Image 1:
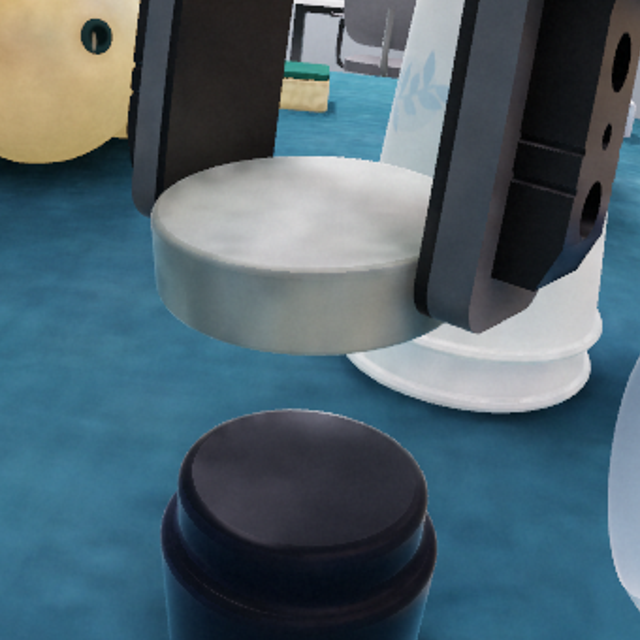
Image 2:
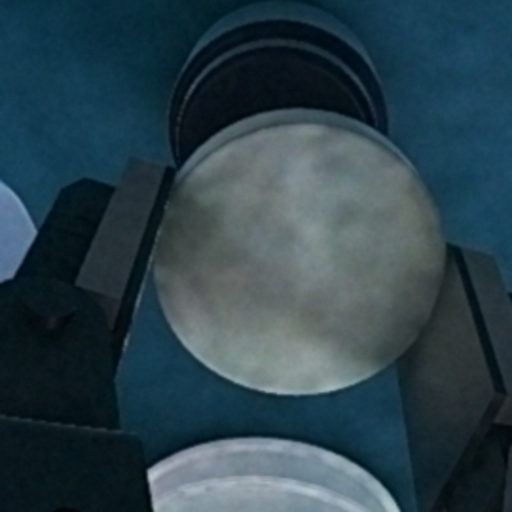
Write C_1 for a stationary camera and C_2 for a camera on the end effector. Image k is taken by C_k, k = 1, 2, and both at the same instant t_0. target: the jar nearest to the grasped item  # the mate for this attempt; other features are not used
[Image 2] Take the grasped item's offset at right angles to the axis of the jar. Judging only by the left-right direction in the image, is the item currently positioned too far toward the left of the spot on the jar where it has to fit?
No

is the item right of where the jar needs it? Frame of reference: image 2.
yes

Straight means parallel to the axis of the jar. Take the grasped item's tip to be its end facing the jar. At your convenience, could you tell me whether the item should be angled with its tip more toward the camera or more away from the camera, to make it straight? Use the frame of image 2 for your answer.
Toward

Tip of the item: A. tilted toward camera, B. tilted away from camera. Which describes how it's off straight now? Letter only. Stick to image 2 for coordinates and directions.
B

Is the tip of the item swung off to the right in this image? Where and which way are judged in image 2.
No.

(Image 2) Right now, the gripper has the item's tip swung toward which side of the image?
Left

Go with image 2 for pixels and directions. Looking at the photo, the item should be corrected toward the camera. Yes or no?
Yes

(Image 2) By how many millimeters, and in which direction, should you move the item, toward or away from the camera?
5.7 mm toward the camera

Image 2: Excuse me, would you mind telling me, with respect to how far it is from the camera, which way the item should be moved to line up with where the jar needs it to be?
Nearer the camera
